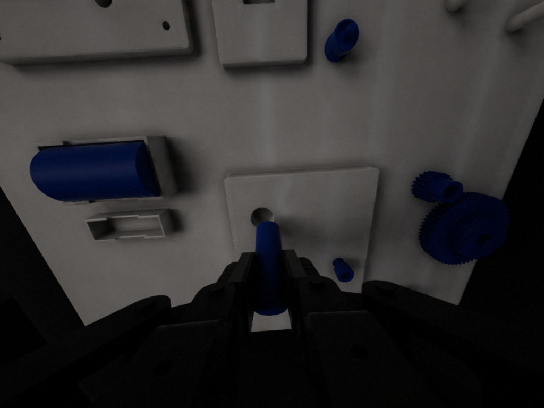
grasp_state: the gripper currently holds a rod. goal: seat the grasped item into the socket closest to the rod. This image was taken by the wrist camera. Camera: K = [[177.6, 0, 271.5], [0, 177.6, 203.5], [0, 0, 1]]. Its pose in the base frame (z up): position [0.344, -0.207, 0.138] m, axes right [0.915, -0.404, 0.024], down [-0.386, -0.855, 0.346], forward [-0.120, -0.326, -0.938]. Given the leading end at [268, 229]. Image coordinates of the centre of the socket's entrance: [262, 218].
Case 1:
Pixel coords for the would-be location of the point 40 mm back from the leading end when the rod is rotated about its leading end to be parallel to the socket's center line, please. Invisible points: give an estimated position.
[268, 271]
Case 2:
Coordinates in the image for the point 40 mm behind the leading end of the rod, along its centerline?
[269, 288]
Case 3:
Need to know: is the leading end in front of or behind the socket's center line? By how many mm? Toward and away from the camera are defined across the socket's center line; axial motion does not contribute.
behind, 2 mm
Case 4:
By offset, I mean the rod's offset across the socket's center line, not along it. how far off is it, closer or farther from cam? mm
farther, 2 mm
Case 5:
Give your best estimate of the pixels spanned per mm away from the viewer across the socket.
1.3
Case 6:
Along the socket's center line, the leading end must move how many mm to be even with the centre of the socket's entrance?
12 mm
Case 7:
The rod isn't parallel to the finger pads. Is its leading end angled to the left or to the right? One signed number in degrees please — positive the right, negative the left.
1
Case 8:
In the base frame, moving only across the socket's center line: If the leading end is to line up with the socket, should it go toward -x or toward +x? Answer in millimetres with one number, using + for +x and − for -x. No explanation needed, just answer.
-3
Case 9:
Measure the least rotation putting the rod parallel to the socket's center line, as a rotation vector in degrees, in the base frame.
[-17, 6, 0]
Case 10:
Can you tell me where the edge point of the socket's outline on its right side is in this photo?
[274, 218]
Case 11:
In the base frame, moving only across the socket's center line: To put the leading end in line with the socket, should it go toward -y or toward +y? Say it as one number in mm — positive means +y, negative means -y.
4
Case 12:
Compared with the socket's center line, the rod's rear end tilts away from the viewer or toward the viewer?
away
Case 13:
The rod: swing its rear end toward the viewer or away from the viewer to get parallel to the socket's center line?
toward
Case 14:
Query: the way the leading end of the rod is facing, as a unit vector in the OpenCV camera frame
[-0.04, -0.62, 0.78]
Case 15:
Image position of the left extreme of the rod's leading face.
[256, 229]
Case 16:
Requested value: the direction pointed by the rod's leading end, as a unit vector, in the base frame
[0.11, 0.29, -0.95]
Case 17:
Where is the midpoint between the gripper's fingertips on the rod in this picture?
[269, 273]
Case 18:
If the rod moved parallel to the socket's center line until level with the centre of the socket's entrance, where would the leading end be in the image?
[268, 221]
